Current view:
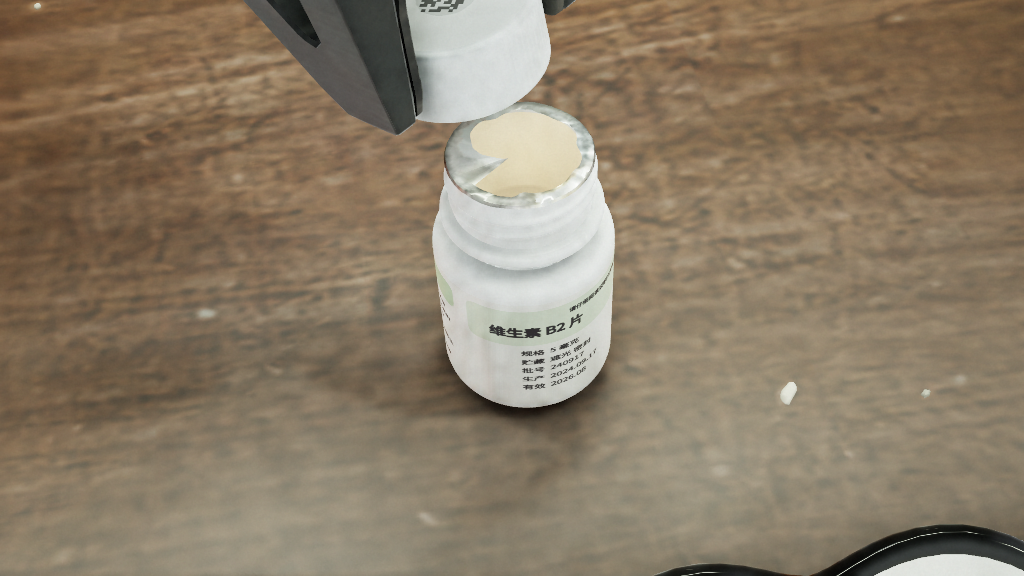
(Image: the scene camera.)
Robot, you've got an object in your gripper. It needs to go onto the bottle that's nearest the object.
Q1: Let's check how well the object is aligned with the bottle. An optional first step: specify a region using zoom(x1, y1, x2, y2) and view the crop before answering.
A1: zoom(250, 0, 700, 450)
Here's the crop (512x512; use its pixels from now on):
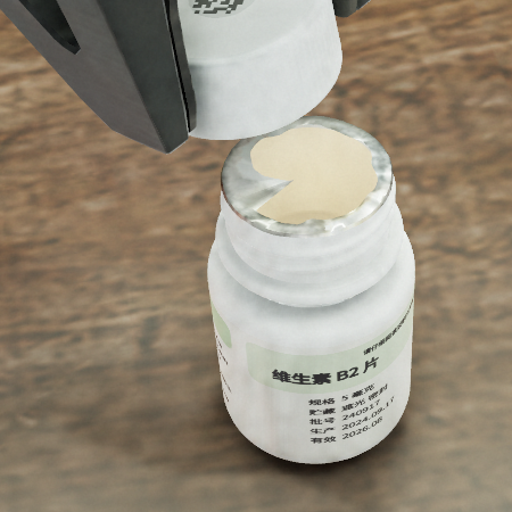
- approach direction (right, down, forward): [0.04, 0.64, 0.77]
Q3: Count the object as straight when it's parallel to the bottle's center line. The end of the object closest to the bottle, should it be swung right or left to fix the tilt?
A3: It should be swung left.
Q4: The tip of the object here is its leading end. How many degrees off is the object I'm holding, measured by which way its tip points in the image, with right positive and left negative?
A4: 7°
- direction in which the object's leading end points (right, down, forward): [0.16, 0.62, 0.77]
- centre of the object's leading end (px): (242, 70)
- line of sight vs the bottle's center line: 46 deg
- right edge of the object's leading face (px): (342, 53)
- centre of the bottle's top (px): (306, 172)
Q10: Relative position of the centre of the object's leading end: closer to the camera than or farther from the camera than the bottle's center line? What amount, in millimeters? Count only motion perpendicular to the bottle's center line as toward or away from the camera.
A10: farther, 7 mm
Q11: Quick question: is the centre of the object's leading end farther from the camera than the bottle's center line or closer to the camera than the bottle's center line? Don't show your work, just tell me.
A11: farther
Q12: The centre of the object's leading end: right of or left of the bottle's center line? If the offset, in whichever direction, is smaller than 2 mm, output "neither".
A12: left
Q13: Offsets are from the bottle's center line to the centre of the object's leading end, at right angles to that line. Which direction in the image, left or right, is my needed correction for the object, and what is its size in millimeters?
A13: Right, 7 mm
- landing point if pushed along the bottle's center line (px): (248, 140)
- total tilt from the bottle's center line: 7 deg
